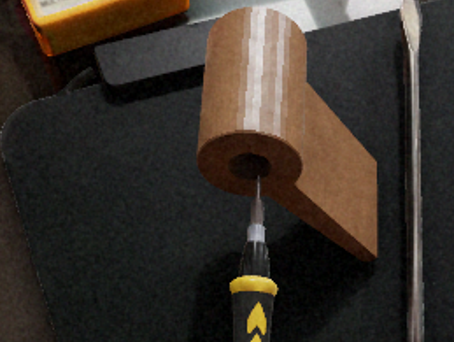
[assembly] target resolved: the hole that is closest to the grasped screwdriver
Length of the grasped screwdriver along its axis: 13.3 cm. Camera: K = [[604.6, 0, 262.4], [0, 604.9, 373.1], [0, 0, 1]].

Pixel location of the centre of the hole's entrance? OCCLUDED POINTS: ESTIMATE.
(249, 167)
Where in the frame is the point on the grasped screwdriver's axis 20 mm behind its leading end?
(256, 237)
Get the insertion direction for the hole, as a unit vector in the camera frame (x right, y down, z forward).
[0.05, -0.96, 0.28]
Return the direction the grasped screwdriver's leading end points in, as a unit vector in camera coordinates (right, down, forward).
[0.04, -1.00, 0.08]
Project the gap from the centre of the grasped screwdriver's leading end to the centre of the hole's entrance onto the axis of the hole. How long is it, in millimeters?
0.9 mm
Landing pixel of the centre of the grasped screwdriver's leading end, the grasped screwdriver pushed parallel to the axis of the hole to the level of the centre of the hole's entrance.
(259, 172)
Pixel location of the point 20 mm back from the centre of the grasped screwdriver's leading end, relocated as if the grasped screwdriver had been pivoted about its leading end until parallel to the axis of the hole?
(255, 232)
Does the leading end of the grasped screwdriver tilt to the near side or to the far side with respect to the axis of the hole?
near side
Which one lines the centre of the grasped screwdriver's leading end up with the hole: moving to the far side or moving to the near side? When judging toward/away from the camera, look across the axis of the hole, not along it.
near side
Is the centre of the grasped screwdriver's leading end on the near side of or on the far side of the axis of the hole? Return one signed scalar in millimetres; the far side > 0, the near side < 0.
+2.5
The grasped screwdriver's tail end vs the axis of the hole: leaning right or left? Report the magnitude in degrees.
right, 1°
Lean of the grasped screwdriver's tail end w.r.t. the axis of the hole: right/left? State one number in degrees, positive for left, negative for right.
-1
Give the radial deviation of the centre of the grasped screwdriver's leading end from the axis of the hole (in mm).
3.9 mm
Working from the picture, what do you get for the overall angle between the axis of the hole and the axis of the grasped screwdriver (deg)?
12°
